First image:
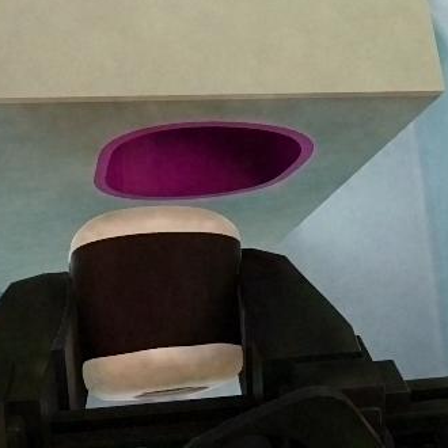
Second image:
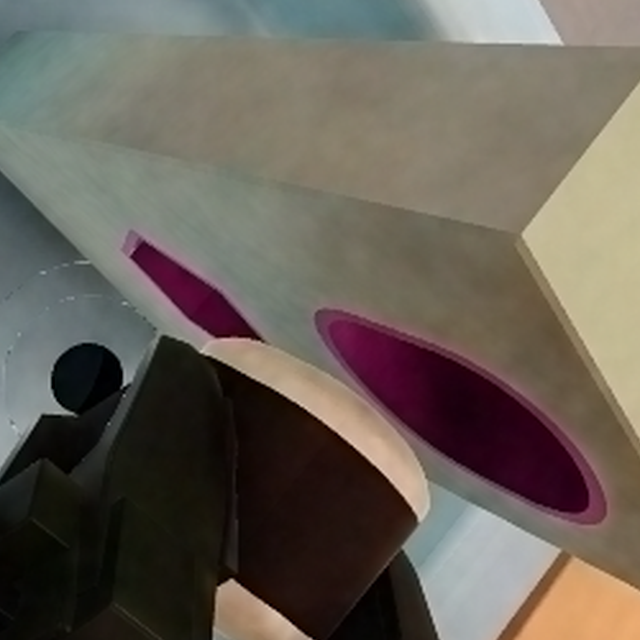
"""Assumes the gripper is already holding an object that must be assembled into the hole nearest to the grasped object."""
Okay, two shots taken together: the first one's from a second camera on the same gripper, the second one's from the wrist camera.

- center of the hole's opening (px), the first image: [199, 164]
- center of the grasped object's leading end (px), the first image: [148, 222]
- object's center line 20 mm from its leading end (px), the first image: [156, 321]
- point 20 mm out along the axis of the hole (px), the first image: [208, 264]
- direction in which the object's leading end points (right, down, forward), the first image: [-0.11, -0.93, 0.34]
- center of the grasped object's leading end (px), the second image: [336, 401]
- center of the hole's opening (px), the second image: [456, 417]
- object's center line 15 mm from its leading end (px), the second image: [269, 486]
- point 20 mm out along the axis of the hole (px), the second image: [369, 533]
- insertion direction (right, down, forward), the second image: [0.62, -0.75, 0.24]
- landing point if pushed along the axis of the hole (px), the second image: [372, 355]
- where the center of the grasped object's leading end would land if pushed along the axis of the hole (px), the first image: [145, 183]
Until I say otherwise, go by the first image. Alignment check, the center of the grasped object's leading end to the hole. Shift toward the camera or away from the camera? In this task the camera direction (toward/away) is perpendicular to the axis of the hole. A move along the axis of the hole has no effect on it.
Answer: toward
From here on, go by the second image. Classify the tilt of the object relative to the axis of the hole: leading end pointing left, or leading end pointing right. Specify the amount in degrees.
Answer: left, 1 degree
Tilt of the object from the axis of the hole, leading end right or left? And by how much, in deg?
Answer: left, 1 degree
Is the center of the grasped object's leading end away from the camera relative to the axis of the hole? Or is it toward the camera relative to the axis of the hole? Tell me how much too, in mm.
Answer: away, 1 mm
